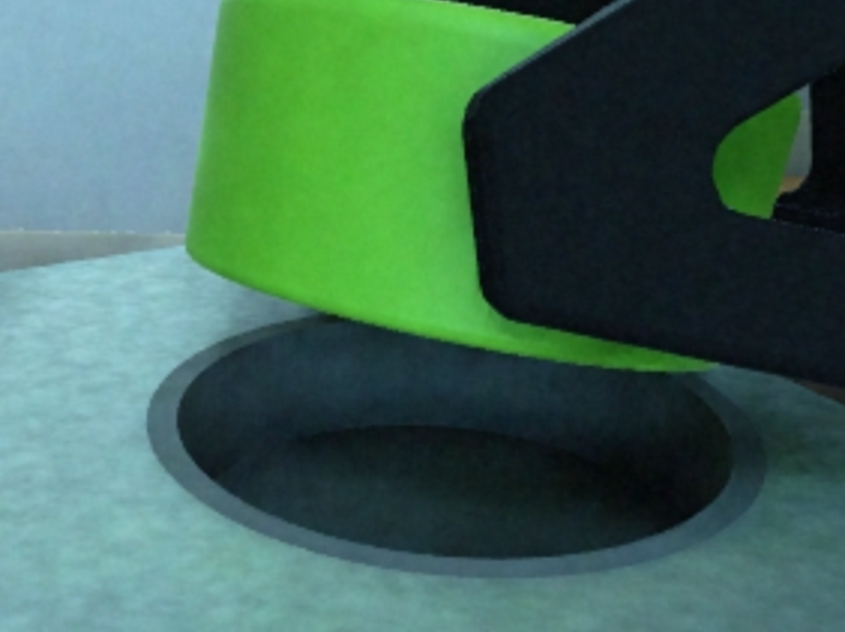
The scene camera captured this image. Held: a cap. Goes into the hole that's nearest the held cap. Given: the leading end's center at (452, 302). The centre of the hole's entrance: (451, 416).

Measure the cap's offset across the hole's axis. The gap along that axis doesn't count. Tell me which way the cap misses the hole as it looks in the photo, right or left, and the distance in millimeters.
Left, 0.9 millimeters
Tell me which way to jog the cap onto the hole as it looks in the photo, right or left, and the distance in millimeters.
Right, 0.9 millimeters
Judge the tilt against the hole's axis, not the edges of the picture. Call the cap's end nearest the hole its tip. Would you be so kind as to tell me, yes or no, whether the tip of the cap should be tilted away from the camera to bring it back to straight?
Yes
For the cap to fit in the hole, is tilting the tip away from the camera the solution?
Yes
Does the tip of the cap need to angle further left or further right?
Further right
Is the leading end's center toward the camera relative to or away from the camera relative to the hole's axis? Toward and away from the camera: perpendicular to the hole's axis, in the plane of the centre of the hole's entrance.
away
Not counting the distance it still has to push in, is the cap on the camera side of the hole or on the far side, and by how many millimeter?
On the far side, 4.0 mm.
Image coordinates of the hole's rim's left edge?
(183, 394)
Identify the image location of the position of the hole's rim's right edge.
(731, 438)
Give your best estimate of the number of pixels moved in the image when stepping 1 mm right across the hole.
11.2
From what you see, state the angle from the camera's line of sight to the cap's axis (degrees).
83.1°
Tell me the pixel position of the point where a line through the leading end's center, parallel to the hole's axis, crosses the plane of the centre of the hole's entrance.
(443, 397)
